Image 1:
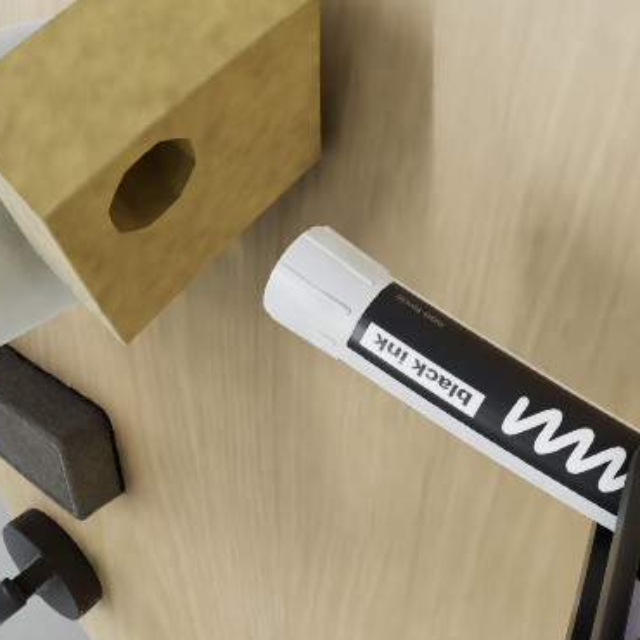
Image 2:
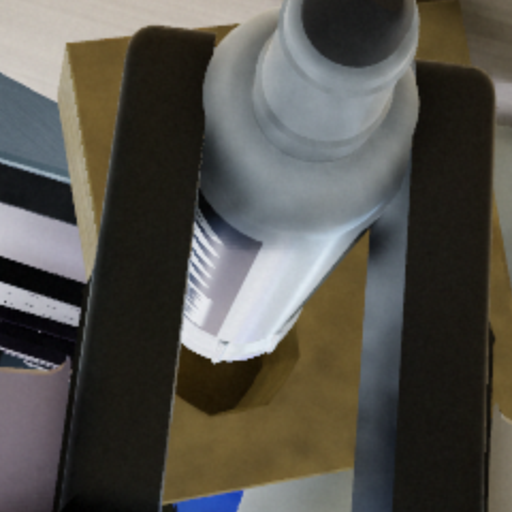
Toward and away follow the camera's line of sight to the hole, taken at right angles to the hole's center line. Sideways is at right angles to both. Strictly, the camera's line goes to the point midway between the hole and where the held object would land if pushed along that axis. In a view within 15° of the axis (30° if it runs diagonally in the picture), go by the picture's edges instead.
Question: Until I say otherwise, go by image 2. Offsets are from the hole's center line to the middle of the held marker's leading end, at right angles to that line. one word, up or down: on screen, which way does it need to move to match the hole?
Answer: down
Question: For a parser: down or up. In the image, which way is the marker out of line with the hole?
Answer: up
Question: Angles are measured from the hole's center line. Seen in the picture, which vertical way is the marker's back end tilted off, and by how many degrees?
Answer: Up, 3°
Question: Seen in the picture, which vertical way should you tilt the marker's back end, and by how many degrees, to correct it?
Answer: Down, 3°
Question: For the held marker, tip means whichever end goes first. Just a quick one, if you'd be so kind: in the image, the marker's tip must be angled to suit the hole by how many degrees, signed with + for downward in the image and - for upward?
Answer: -3°
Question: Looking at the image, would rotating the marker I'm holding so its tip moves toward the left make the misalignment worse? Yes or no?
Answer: No
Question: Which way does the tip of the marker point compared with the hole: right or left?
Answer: Right
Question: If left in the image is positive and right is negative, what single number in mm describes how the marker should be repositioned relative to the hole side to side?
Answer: -5.0 mm
